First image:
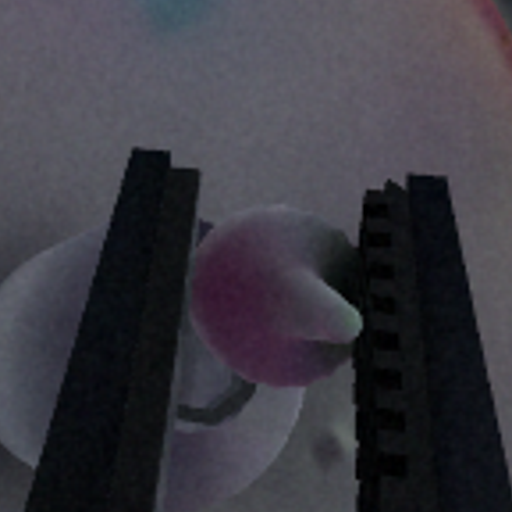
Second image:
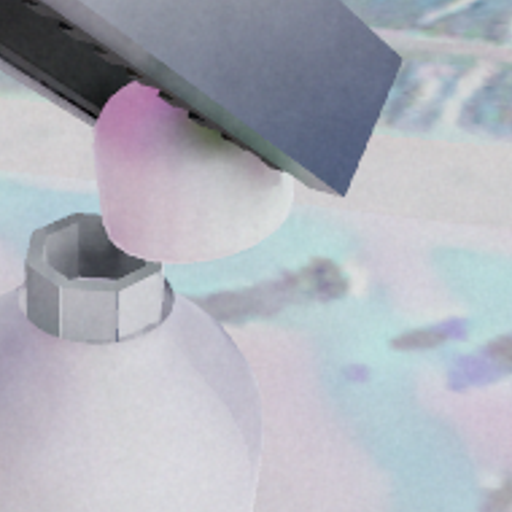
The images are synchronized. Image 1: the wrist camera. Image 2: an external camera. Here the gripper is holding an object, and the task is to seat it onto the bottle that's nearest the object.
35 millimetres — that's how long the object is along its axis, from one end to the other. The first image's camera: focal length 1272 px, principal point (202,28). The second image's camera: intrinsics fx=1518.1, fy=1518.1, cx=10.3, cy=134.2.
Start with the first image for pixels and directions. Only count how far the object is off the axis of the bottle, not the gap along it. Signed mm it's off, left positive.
-6 mm
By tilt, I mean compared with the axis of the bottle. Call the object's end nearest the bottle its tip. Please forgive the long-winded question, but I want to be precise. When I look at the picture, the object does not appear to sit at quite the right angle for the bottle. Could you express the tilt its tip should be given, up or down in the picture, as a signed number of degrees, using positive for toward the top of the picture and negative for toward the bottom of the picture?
-8°
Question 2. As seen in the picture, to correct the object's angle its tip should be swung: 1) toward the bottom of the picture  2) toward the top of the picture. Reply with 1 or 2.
1
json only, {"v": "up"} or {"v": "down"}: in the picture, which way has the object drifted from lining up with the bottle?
{"v": "up"}
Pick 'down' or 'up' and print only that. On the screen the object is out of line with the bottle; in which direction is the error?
up
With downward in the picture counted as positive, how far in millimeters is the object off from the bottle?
-7 mm
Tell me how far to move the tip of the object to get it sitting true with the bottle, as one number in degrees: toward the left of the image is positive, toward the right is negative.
5°
